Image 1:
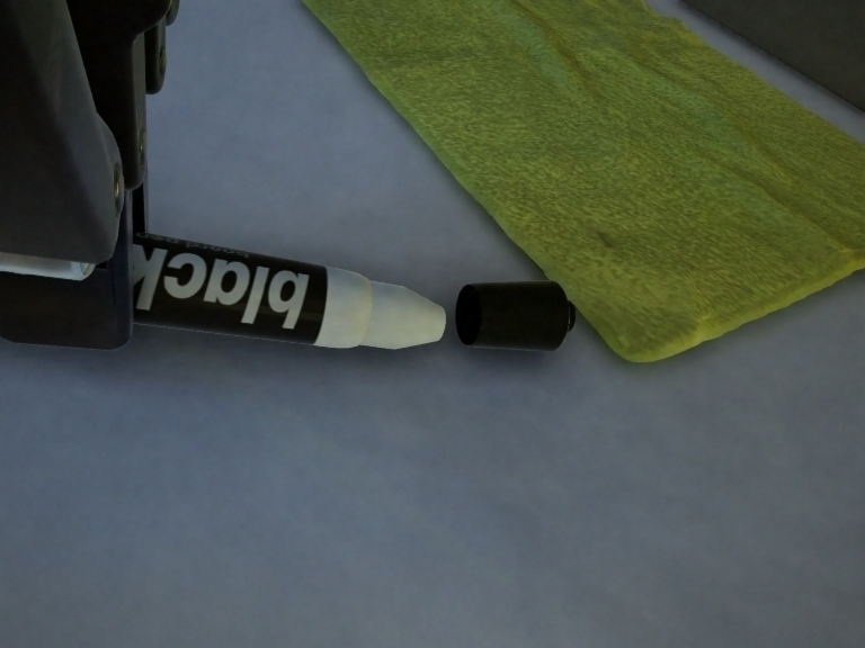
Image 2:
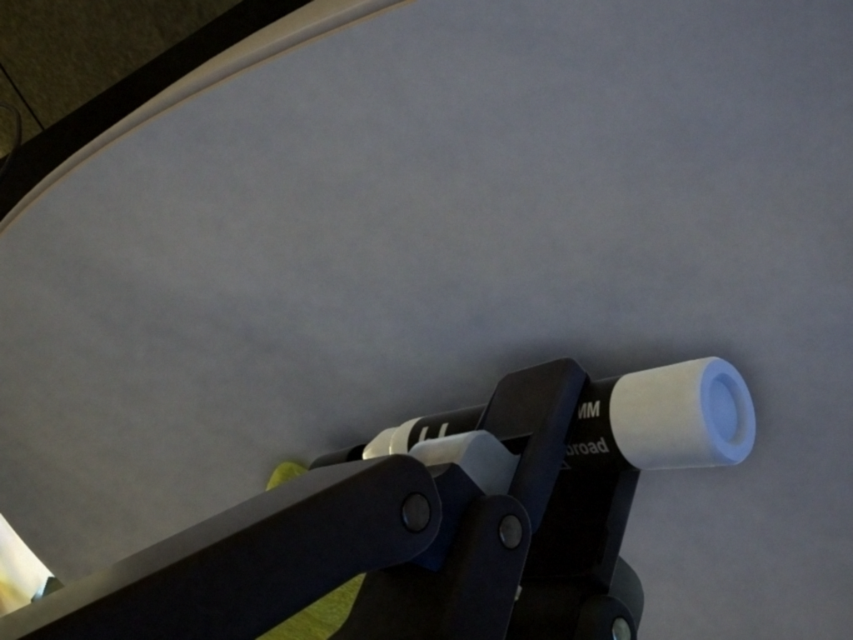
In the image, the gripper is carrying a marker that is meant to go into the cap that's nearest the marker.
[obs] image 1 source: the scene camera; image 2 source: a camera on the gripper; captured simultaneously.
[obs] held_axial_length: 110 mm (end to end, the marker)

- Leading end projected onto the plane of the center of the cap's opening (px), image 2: [359, 462]
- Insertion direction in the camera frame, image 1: [0.93, 0.01, 0.37]
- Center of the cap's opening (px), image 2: [366, 468]
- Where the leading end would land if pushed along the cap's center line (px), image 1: [472, 324]
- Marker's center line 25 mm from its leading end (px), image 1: [333, 307]
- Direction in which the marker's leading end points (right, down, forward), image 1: [0.92, 0.14, 0.37]
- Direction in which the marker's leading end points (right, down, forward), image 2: [-0.61, 0.23, 0.76]
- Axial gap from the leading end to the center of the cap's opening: 8.6 mm
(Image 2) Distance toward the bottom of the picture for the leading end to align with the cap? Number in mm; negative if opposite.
2.5
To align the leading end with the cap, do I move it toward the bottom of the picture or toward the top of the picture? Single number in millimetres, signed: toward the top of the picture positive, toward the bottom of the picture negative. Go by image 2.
-2.5
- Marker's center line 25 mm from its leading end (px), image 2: [425, 449]
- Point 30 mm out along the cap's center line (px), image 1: [346, 313]
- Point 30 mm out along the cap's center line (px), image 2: [423, 447]
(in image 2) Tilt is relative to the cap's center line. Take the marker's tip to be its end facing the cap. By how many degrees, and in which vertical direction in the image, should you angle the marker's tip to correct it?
7.6° down
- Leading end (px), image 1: [438, 323]
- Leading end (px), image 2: [374, 456]
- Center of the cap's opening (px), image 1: [468, 314]
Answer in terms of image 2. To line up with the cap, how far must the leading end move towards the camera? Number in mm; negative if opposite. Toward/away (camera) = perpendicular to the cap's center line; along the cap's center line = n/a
-1.6
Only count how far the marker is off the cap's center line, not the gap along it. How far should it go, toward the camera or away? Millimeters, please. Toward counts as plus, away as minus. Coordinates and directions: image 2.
-1.6 mm
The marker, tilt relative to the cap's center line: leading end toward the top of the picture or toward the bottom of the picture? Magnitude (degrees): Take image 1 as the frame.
7.7° down
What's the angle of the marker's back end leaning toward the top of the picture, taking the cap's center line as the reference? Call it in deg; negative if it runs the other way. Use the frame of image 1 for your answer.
7.7
